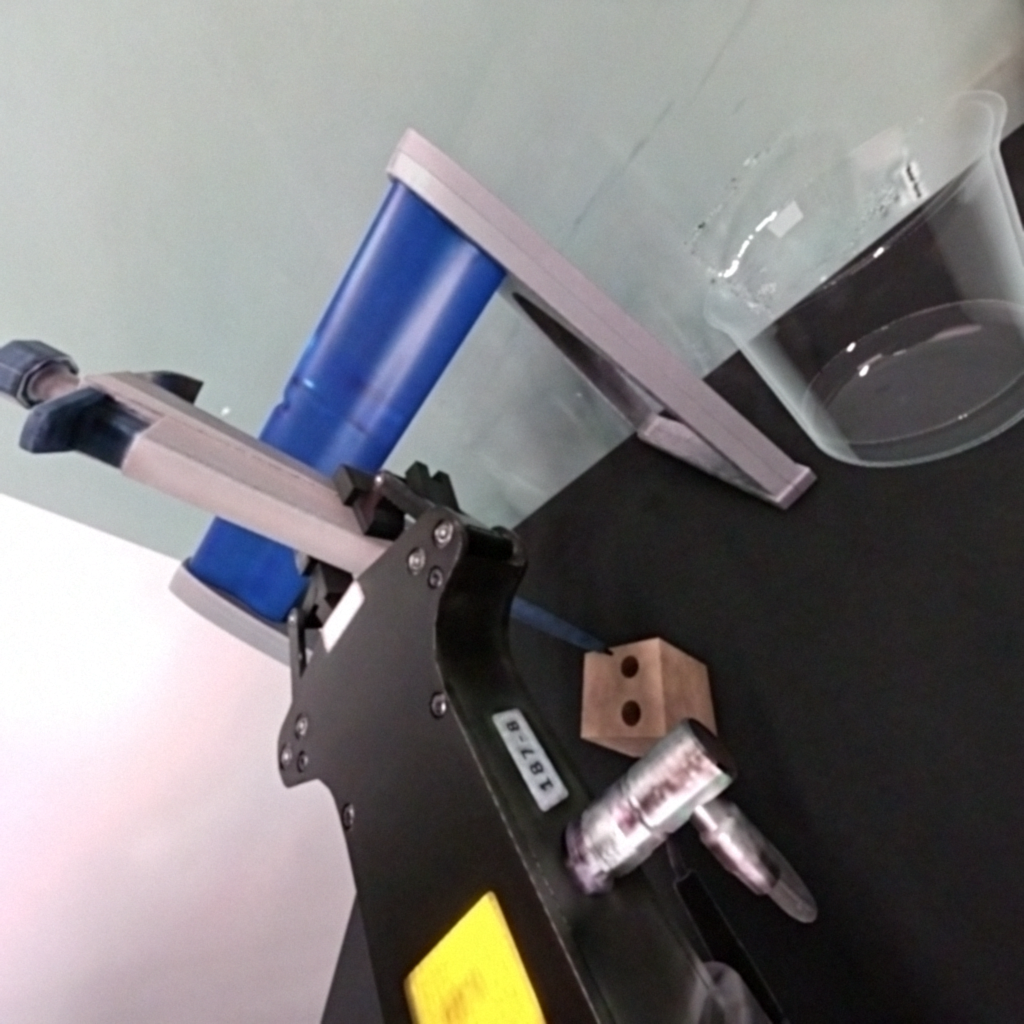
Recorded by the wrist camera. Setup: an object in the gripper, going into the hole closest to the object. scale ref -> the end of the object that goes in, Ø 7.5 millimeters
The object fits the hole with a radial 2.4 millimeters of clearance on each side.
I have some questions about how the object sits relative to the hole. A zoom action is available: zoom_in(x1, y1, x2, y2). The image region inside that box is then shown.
zoom_in(560, 590, 660, 690)
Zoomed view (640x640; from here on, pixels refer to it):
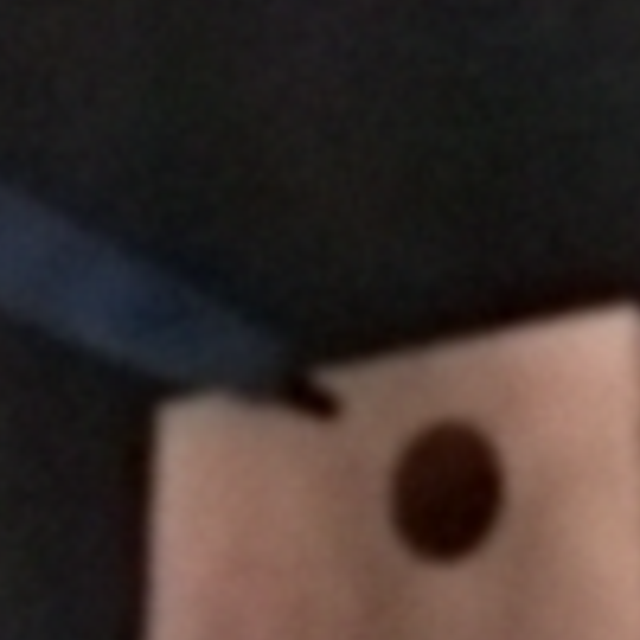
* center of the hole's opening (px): (445, 491)
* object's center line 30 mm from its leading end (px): (82, 288)
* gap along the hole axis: 11 mm
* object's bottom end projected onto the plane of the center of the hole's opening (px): (418, 454)

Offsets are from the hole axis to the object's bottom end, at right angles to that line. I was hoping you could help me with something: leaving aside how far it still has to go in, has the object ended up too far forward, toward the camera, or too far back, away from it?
back

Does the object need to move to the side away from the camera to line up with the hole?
No

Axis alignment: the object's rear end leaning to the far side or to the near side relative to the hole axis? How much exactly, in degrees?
near side, 1°

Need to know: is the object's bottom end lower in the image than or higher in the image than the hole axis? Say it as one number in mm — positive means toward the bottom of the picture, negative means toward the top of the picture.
-2

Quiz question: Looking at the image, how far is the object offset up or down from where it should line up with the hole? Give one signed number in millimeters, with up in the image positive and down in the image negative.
+2 mm
